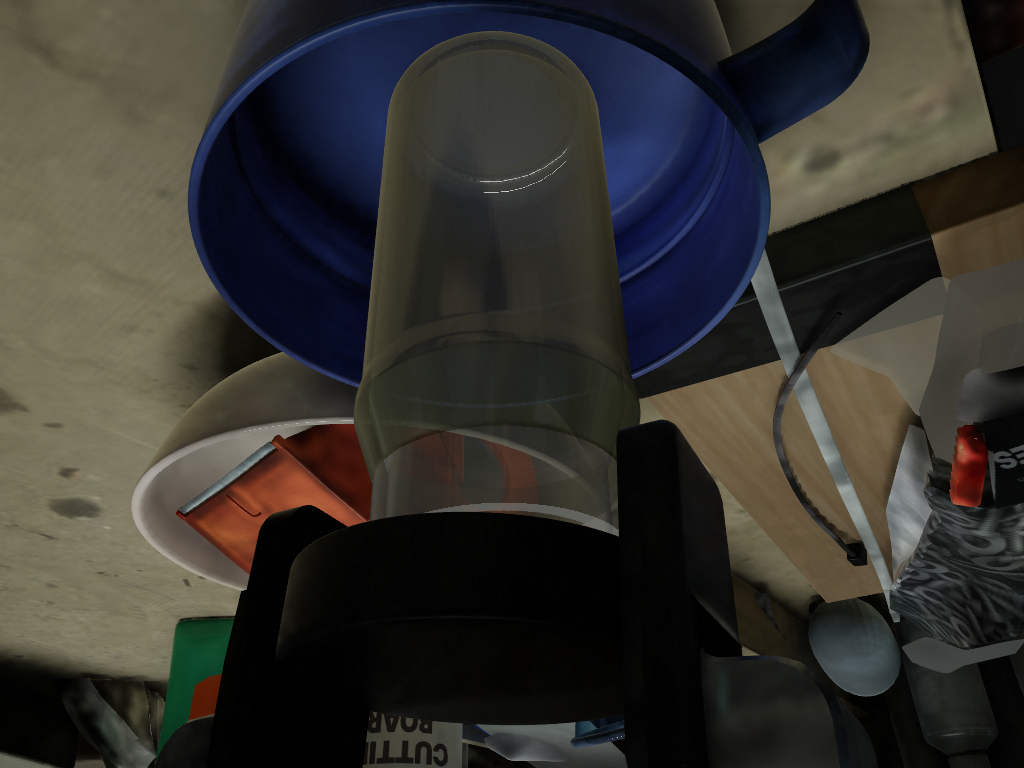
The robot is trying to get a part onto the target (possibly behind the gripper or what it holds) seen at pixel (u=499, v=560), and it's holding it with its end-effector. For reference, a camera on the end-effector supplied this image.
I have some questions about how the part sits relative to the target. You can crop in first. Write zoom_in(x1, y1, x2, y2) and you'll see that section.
zoom_in(210, 138, 840, 768)
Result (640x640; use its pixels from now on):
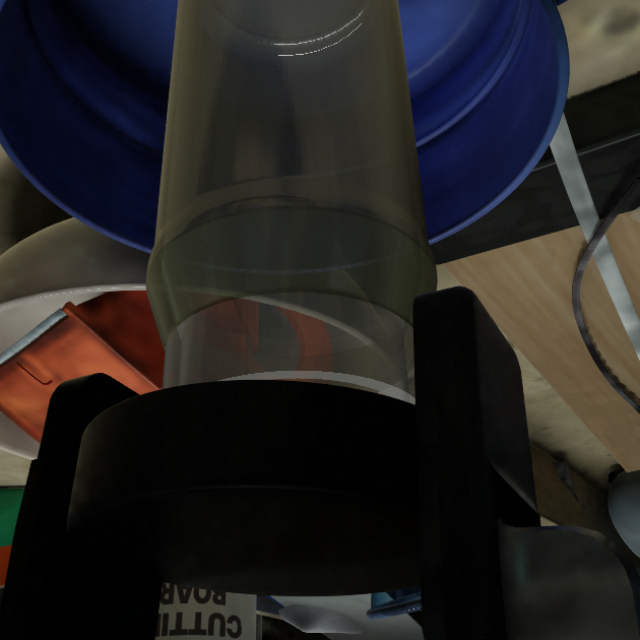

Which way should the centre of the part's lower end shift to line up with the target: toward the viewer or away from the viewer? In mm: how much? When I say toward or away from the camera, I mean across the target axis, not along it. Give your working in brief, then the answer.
Leading end at [280, 461], target at [293, 428]
Gap along the axis ≈ 10.9 mm
Pushed straight on, it lands at [279, 383]
Its miss has a component of 45.3 px toward the viewer
Scale that way ≈ 2.8 px/mm
Offset = 45.3 / 2.8 = 16.2 mm
Final answer: 16.2 mm away

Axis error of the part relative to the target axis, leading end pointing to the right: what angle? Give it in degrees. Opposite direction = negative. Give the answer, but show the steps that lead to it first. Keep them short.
Leading end at [280, 461]
10 mm back along its center line: [275, 541]
If it were straight, that would be at [280, 541]
The difference has a component of 4.5 px to the left
At about 8.23 px/mm, that's 4.5 / 8.23 = 0.5 mm
Its rear end leans asin(0.5 / 10) = 3° that way, so its leading end points to the right
Final answer: 3
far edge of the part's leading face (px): [281, 518]
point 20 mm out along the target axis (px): [295, 566]
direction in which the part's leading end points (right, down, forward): [0.03, -0.83, 0.55]
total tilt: 3°
